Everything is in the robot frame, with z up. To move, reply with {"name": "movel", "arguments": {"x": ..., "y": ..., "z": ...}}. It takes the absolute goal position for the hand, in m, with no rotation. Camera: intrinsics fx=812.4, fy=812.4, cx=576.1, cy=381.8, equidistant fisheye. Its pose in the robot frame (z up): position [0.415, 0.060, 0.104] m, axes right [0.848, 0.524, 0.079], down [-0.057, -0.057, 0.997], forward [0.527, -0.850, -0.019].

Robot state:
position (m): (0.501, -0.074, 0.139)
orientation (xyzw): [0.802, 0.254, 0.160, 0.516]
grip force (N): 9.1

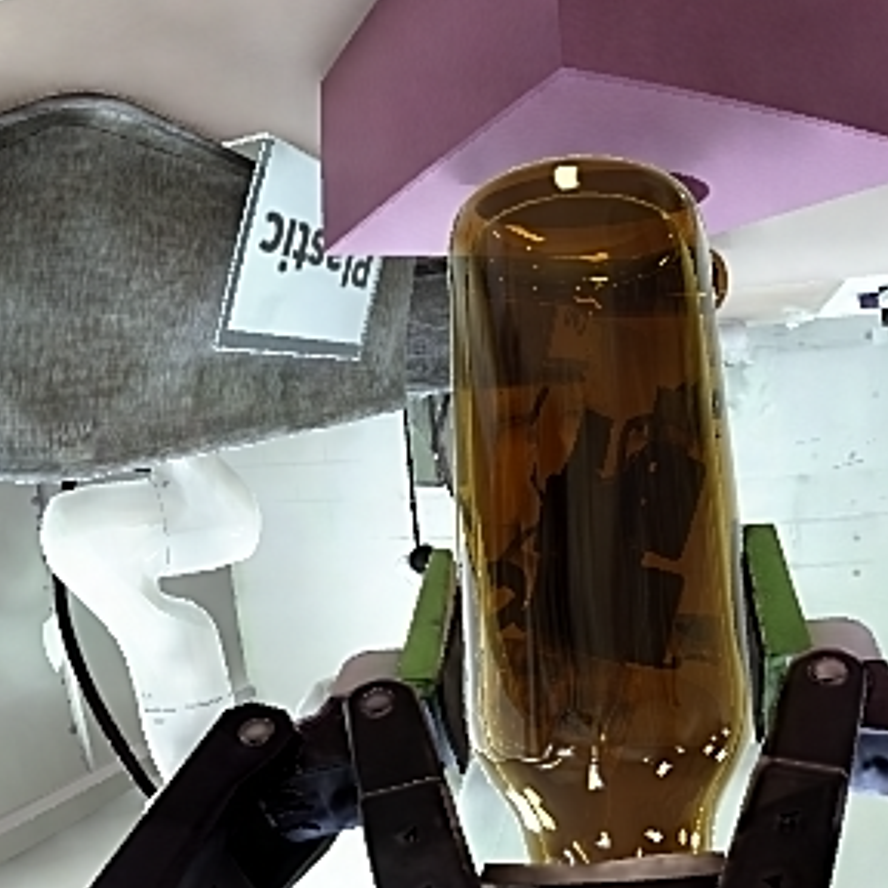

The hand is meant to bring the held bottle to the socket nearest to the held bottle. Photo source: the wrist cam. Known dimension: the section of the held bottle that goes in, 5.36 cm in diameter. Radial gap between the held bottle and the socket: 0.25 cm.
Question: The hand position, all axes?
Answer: (0.501, -0.074, 0.139)
